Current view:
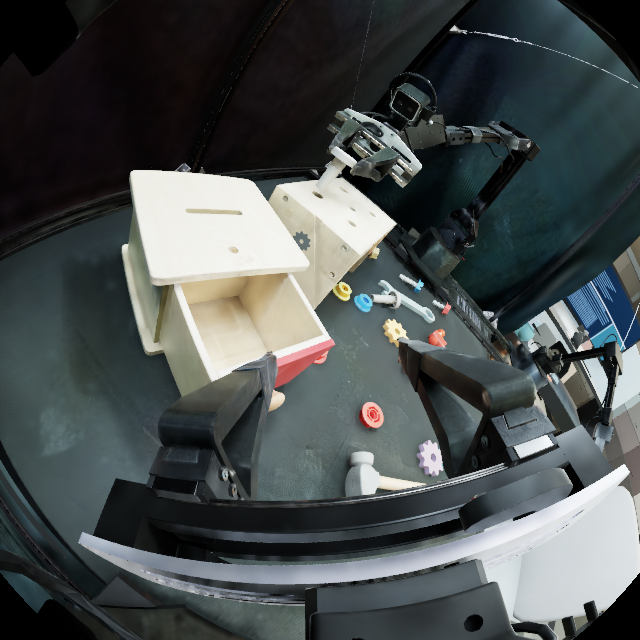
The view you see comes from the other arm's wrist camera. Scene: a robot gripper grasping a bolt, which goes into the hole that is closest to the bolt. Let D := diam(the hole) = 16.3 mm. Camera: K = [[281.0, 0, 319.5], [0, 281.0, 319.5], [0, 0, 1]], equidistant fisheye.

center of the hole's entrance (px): (317, 194)
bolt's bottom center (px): (319, 188)
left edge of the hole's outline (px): (312, 191)
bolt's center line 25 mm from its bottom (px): (331, 172)
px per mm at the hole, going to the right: 0.8
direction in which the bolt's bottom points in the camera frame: [-0.58, 0.62, 0.53]
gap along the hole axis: 10 mm
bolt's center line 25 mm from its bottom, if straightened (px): (330, 172)
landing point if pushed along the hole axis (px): (315, 194)
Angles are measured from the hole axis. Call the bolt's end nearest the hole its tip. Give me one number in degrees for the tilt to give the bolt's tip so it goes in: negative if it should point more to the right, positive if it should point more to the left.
-2.5°
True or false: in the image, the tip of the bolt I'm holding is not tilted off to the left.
False
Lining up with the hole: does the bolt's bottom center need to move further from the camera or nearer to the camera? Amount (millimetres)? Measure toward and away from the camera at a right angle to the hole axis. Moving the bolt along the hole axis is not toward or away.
Unclear from this view: probably between 10 mm nearer and 7 mm further. A closer look or another angle would help.
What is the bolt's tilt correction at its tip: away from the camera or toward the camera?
The tip needs 7.0° away from the camera.
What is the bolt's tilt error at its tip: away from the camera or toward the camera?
The tip is off by 7.0° toward the camera.
